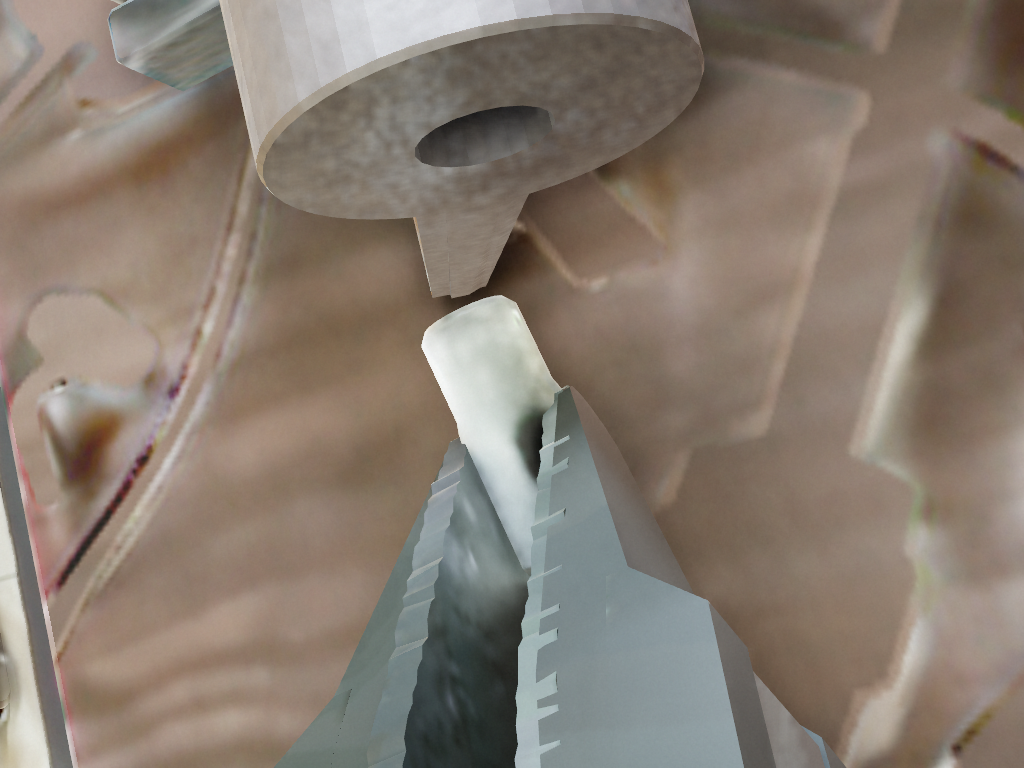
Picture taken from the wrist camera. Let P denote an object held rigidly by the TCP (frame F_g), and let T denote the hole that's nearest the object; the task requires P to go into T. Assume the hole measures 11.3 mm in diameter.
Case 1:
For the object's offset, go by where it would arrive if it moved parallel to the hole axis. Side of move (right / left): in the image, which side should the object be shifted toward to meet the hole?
Right
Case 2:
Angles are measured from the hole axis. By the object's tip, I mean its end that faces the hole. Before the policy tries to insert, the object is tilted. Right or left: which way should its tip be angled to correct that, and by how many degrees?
Right, 11.4 degrees
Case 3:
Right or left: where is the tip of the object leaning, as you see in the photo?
left
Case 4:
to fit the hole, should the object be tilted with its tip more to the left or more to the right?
right
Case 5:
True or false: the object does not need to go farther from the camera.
True
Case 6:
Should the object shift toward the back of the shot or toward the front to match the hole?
Toward the front
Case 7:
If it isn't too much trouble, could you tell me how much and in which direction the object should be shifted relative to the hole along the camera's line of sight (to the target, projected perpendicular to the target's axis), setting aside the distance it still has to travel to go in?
8.8 mm toward the camera
